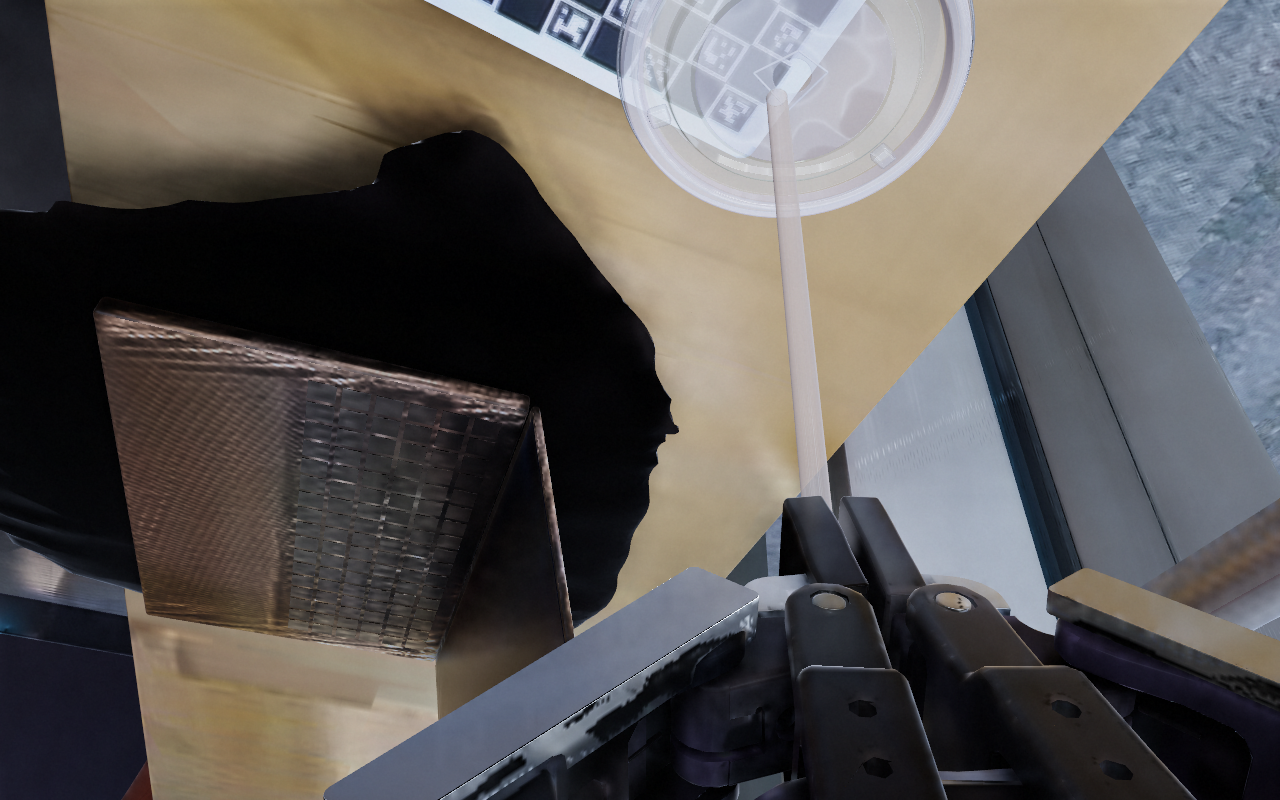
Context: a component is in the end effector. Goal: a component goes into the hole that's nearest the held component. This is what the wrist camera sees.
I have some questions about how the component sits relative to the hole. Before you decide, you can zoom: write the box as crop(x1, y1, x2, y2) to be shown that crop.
crop(680, 0, 900, 220)
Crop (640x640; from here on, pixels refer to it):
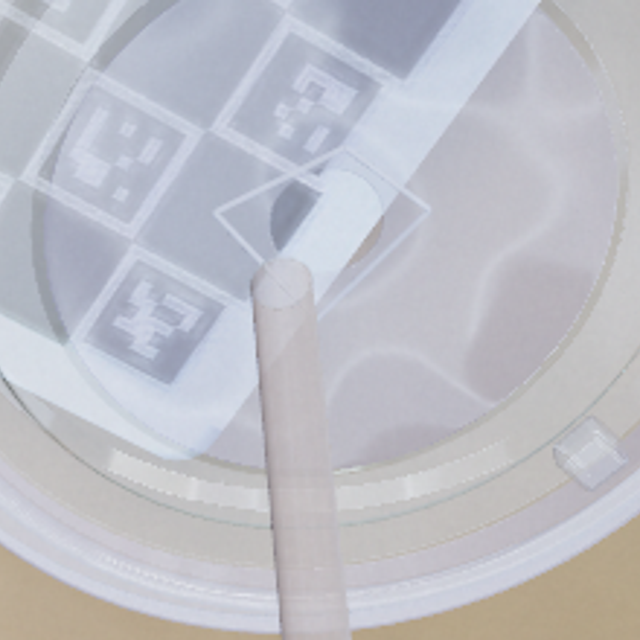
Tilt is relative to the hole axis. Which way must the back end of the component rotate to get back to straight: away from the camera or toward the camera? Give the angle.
Toward the camera, 8°
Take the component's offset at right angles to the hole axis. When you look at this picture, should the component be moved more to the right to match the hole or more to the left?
right
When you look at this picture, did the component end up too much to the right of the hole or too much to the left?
left
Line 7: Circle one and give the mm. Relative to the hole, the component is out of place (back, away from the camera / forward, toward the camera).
Forward, toward the camera, 4.4 mm
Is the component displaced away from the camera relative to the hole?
No
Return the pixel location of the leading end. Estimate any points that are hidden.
(281,282)
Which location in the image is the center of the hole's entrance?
(314,235)
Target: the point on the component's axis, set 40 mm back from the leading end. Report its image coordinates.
(310,584)
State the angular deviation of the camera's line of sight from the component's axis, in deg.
39 degrees
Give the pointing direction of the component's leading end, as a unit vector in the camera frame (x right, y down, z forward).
[0.02, -0.84, 0.55]
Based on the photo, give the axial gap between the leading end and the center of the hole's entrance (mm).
15.1 mm
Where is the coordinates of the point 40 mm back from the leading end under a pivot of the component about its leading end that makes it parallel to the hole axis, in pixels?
(312,529)
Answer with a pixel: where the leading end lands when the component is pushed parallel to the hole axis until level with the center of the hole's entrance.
(270,202)
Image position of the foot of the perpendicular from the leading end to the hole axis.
(326,315)
